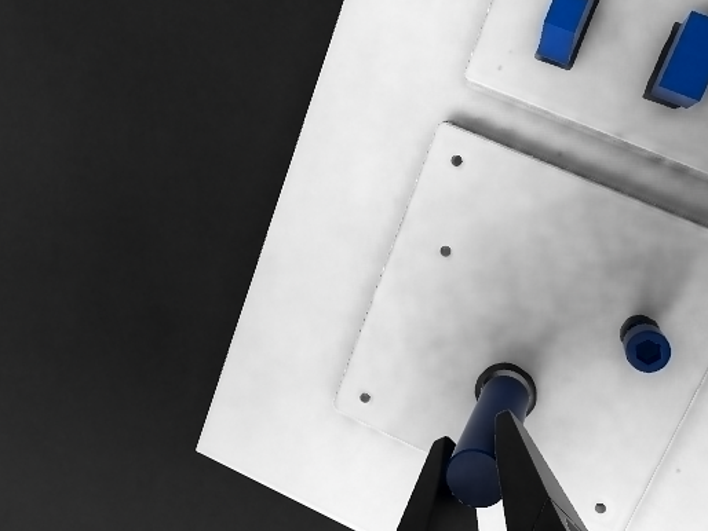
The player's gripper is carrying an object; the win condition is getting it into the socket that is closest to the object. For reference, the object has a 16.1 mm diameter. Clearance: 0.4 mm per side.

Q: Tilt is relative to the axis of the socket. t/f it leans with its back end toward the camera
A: false
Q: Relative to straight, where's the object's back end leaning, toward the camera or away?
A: It's leaning away from the camera.
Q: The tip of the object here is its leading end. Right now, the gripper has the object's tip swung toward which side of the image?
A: Right
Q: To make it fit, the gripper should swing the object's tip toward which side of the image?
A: Left
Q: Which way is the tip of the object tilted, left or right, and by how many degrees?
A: Right, 2 degrees
